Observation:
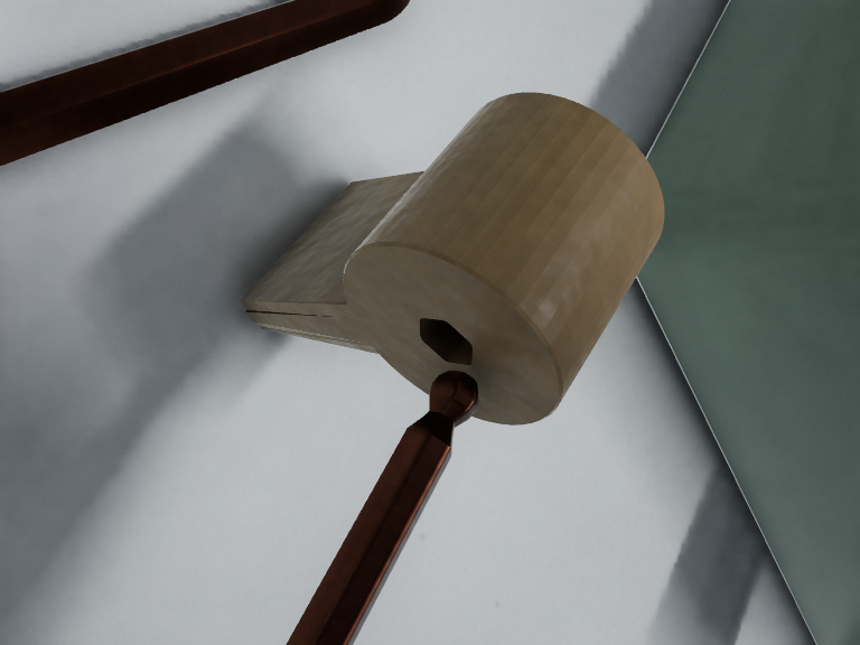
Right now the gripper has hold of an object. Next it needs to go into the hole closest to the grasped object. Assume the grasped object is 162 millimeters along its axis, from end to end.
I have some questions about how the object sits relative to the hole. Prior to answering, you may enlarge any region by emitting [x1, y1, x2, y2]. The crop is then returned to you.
[320, 240, 590, 510]
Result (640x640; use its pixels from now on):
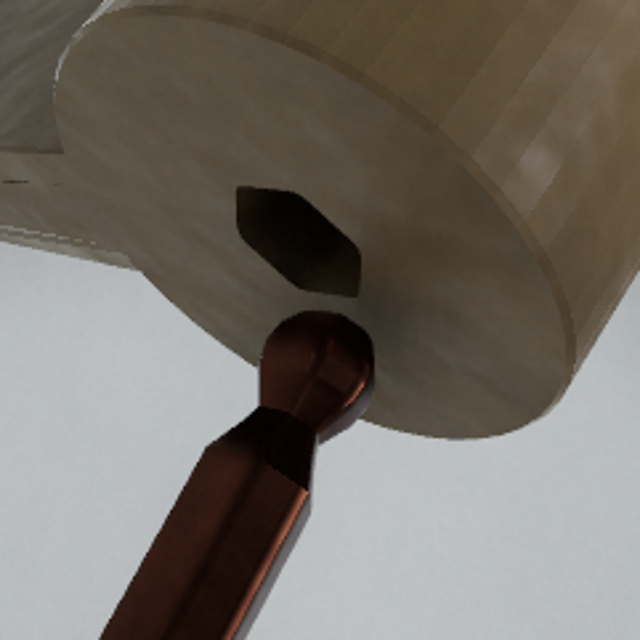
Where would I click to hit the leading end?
(342, 327)
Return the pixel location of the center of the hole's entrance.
(297, 242)
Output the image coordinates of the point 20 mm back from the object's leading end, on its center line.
(208, 572)
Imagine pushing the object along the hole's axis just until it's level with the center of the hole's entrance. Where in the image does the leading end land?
(360, 301)
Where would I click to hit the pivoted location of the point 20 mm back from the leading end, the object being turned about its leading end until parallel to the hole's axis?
(187, 550)
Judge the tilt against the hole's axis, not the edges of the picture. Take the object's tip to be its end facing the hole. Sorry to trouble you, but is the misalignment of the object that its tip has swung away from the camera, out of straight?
No
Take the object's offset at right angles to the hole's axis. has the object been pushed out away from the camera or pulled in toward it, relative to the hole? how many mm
pushed out away from the camera, 2 mm
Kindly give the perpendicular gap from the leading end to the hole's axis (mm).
6 mm
